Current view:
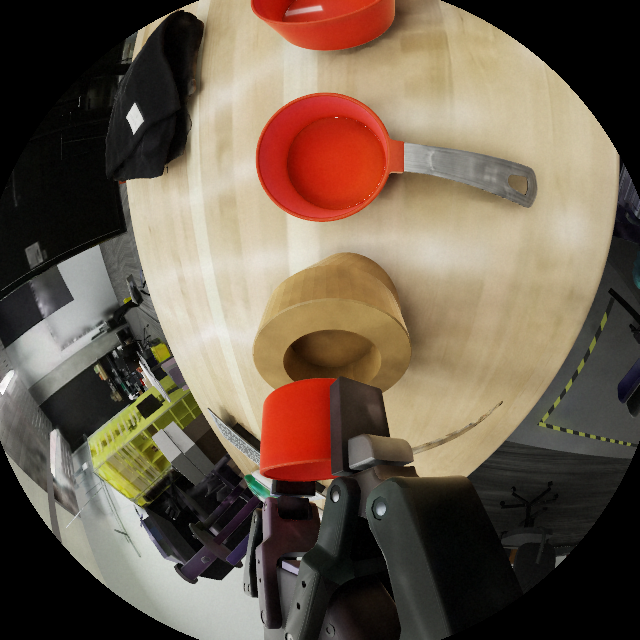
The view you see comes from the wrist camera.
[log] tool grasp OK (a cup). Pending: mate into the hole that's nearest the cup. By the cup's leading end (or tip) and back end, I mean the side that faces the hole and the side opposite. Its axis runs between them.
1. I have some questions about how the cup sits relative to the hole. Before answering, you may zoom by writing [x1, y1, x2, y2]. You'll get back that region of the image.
[160, 300, 430, 570]
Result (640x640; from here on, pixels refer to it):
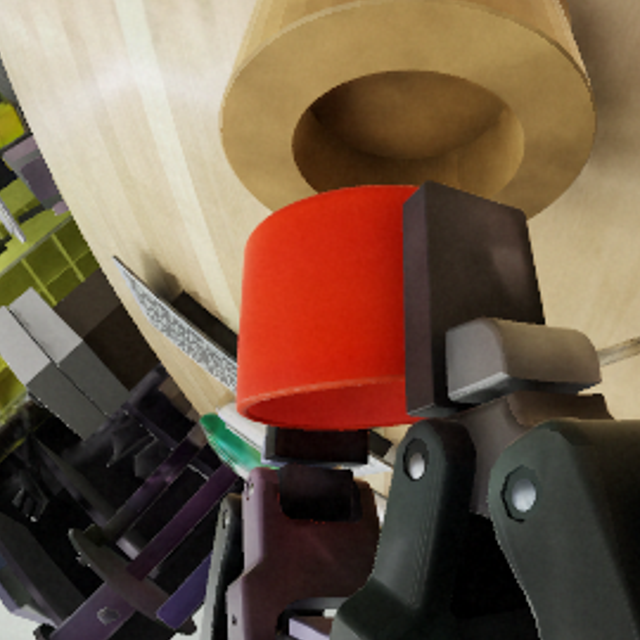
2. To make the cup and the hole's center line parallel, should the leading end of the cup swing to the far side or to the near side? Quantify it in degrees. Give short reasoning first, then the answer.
Leading end at (367, 243)
30 mm back along its center line: (382, 382)
If it were straight, that would be at (360, 380)
The difference has a component of 3.2 px to the far side
At about 1.47 px/mm, that's 3.2 / 1.47 = 2.2 mm
Its back end leans asin(2.2 / 30) = 4° that way, so its leading end points to the near side
So: Far side, 4°
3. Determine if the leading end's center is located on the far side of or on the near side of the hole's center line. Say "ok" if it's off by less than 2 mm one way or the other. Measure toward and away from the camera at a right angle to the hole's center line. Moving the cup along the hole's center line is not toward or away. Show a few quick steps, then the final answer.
Leading end at (367, 243), hole at (408, 157)
Gap along the axis ≈ 20.2 mm
Pushed straight in, it lands at (370, 168)
Its miss has a component of 12.0 px to the far side
Scale that way ≈ 2.73 px/mm
Offset = 12.0 / 2.73 = 4.4 mm
So: Far side
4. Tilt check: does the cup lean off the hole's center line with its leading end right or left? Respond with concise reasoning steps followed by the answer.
Leading end at (367, 243)
30 mm back along its center line: (382, 382)
If it were straight, that would be at (360, 380)
The difference has a component of 22.1 px right
At about 5.52 px/mm, that's 22.1 / 5.52 = 4.0 mm
Its back end leans asin(4.0 / 30) = 8° that way, so its leading end points left
So: Left
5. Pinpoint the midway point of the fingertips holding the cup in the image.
(381, 260)
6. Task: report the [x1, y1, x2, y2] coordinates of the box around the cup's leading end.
[248, 179, 483, 287]
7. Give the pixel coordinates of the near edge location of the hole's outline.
(413, 69)
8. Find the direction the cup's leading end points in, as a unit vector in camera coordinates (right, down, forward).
[-0.11, -0.68, 0.72]
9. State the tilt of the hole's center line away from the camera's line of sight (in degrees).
51°
